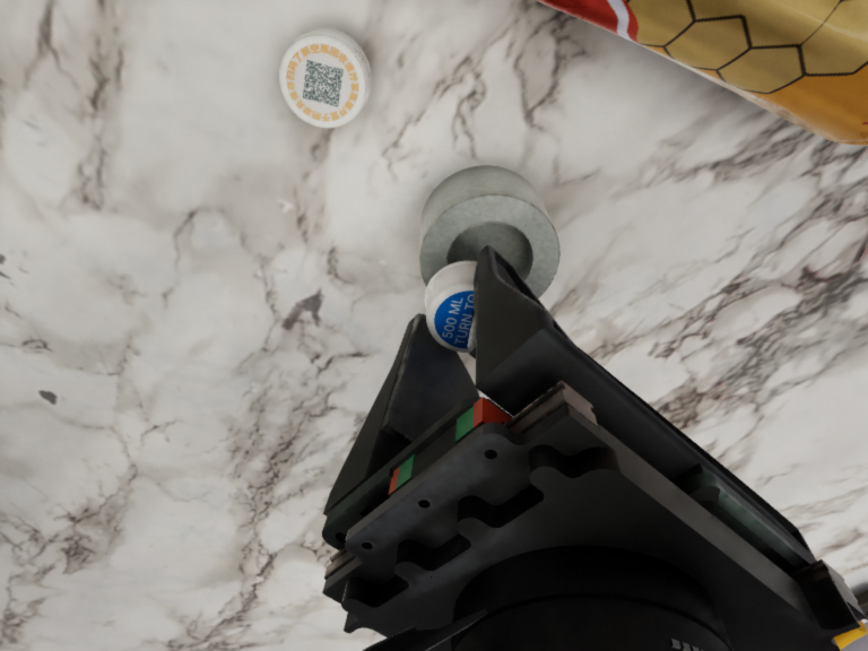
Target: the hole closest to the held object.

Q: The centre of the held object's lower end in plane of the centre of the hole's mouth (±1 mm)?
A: no

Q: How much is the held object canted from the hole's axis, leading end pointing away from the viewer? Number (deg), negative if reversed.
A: -1
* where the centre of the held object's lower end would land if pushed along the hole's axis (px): [465, 284]
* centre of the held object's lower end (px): [466, 297]
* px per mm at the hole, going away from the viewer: 2.4
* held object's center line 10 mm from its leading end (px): [468, 312]
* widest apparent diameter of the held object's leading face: 85 px
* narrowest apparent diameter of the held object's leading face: 71 px

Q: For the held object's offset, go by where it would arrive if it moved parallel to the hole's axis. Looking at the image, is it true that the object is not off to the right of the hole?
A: Yes
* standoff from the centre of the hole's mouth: 9 mm

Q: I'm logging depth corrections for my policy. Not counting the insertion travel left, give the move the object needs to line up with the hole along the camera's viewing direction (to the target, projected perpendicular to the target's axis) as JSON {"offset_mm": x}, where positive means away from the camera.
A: {"offset_mm": -8}

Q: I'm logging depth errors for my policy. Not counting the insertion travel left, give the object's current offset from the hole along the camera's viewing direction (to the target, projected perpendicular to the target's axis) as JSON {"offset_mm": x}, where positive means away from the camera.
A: {"offset_mm": 8}
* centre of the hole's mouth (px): [489, 261]
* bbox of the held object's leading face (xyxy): [424, 260, 509, 331]
